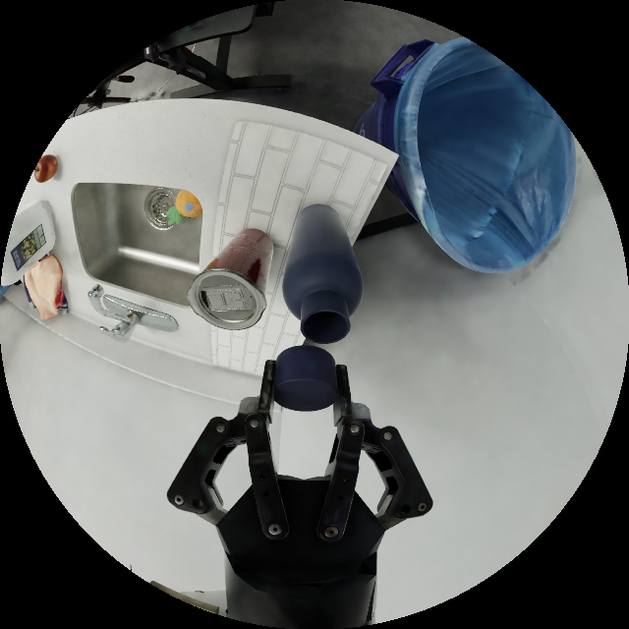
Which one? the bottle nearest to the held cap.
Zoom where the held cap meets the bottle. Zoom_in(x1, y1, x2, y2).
zoom_in(210, 280, 360, 430)
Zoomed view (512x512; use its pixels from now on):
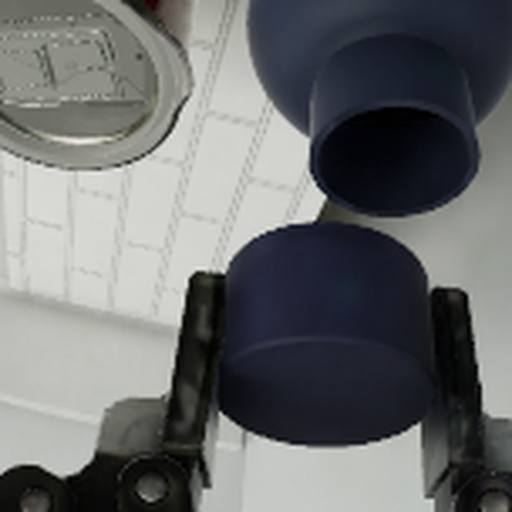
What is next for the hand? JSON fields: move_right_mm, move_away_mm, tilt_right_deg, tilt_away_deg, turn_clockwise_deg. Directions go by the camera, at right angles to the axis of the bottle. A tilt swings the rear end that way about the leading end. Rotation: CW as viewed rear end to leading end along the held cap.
{"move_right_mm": 14.6, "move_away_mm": -15.0, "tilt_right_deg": 0, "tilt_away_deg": 4, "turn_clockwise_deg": 0}
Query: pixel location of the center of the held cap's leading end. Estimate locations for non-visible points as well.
[326, 287]
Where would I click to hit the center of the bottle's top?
[394, 163]
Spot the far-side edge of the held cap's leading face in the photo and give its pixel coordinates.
[330, 343]
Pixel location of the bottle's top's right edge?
[481, 161]
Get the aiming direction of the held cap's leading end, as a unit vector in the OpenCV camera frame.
[-0.01, -0.63, 0.78]
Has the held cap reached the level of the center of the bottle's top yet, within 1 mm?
No
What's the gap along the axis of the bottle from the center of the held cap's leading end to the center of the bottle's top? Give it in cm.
2.12 cm
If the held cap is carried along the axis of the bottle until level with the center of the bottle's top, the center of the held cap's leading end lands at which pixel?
[328, 209]
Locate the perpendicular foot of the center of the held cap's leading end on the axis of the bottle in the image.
[399, 243]
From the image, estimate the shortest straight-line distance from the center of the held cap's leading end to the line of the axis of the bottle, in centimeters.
2.10 cm
